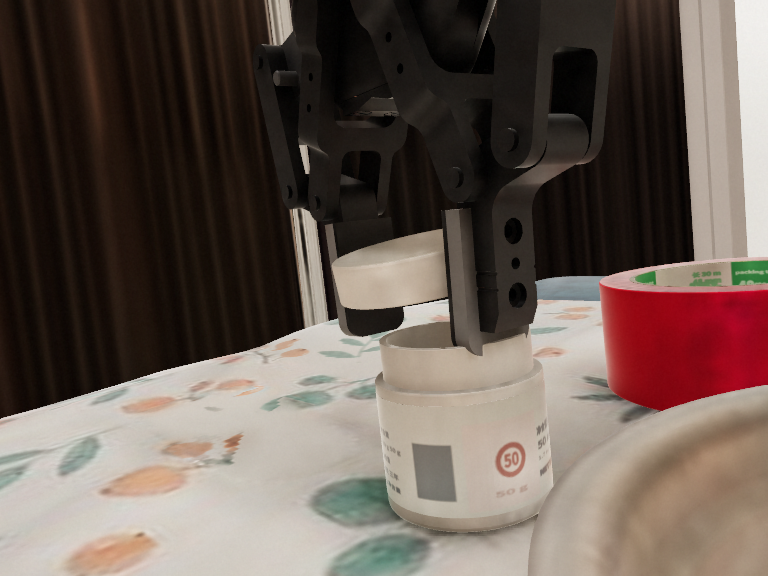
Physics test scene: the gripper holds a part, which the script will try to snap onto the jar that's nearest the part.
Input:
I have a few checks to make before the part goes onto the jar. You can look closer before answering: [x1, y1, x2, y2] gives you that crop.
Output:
[260, 160, 570, 470]
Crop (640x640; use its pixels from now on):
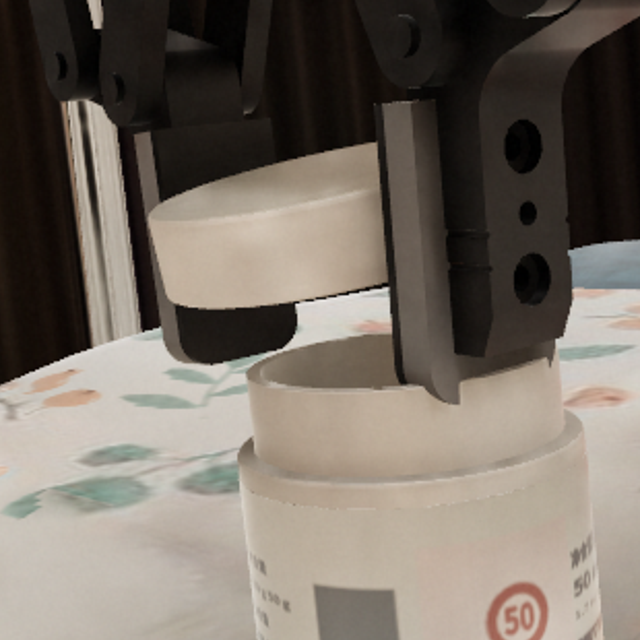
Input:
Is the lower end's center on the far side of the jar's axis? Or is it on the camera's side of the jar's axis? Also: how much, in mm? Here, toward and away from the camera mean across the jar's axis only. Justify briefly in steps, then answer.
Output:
Lower end at [338, 255], jar at [399, 356]
Gap along the axis ≈ 13.9 mm
Pushed straight on, it lands at [348, 349]
Its miss has a component of 11.4 px away from the camera
Scale that way ≈ 1.28 px/mm
Offset = 11.4 / 1.28 = 8.9 mm
=> Far side, 8.9 mm
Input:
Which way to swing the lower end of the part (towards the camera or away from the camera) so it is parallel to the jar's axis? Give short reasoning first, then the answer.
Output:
If it were straight, the part would be seen about 84° from end-on
It's seen about 79° from end-on
Its back end leans 84 - 79 = 5° towards the camera, so its lower end points away from the camera
=> Towards
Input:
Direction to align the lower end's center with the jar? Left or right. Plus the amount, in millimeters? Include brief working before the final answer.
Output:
Lower end at [338, 255], jar at [399, 356]
Gap along the axis ≈ 13.9 mm
Pushed straight on, it lands at [348, 349]
Its miss has a component of 49.8 px left
Scale that way ≈ 7.07 px/mm
Offset = 49.8 / 7.07 = 7.0 mm
=> Right, 7.0 mm
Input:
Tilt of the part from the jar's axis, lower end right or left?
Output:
Right
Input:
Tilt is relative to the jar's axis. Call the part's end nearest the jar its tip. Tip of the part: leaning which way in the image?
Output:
Right
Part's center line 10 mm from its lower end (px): [324, 187]
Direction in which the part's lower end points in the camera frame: [0.22, 0.96, 0.18]
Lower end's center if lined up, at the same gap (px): [389, 256]
